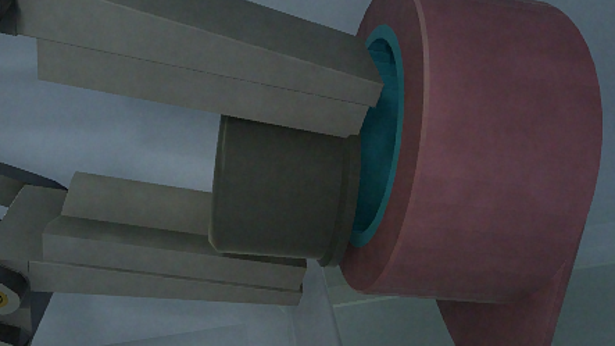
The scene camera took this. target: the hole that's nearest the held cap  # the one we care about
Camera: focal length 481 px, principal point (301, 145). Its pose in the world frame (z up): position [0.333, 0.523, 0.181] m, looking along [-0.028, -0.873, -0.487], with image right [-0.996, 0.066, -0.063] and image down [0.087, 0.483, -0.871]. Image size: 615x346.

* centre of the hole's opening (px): (364, 135)
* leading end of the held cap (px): (337, 178)
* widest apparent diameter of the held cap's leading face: 176 px
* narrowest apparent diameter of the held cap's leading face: 38 px
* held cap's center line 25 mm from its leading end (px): (222, 167)
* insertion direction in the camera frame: [0.98, 0.11, 0.14]
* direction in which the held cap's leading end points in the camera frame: [0.99, 0.10, 0.13]
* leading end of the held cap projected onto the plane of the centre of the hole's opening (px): (358, 181)
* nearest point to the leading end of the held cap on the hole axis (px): (343, 133)
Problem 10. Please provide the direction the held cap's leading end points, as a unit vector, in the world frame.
[-0.98, 0.00, -0.22]
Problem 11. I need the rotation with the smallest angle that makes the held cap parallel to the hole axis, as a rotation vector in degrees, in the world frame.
[0, 0, 0]
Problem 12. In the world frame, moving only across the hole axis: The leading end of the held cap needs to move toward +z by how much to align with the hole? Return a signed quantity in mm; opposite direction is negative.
9
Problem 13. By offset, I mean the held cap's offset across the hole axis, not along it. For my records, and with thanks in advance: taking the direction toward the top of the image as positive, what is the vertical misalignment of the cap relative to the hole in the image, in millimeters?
-10 mm
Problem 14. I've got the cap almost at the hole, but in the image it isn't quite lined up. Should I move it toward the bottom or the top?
top
